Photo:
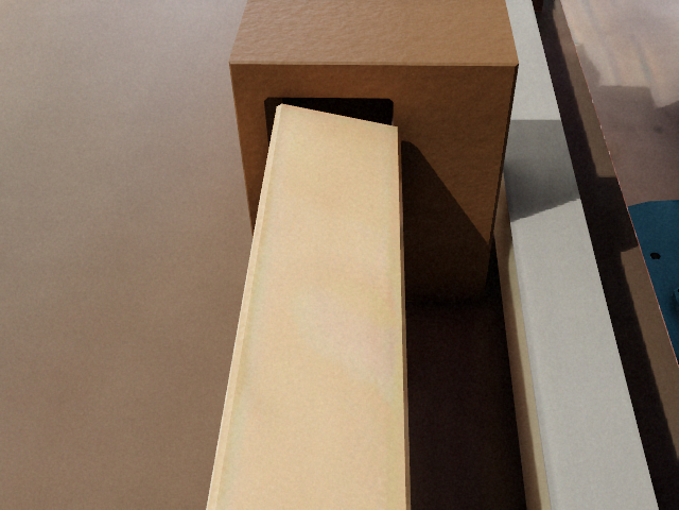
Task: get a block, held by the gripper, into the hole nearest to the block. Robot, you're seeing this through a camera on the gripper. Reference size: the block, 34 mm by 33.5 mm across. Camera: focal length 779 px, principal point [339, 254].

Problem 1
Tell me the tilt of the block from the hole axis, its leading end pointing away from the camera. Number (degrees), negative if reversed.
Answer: -1

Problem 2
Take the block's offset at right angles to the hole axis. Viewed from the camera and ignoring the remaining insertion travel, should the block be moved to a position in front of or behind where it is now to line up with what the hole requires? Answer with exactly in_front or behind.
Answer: in_front

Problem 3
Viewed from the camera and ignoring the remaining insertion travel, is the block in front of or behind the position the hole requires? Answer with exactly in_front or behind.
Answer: behind

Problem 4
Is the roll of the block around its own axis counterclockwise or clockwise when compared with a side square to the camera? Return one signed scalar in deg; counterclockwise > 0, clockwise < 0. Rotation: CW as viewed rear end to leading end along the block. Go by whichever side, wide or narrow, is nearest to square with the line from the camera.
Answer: -8

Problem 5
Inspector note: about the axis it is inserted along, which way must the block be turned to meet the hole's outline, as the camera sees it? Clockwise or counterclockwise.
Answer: counterclockwise

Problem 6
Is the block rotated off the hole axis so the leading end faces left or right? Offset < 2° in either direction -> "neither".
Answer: neither

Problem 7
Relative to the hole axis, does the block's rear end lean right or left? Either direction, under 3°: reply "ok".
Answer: ok
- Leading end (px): [327, 163]
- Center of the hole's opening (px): [330, 151]
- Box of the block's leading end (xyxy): [260, 101, 401, 218]
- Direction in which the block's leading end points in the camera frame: [0.04, -0.70, 0.71]
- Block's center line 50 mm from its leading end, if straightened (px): [313, 292]
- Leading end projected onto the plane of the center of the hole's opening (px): [328, 157]
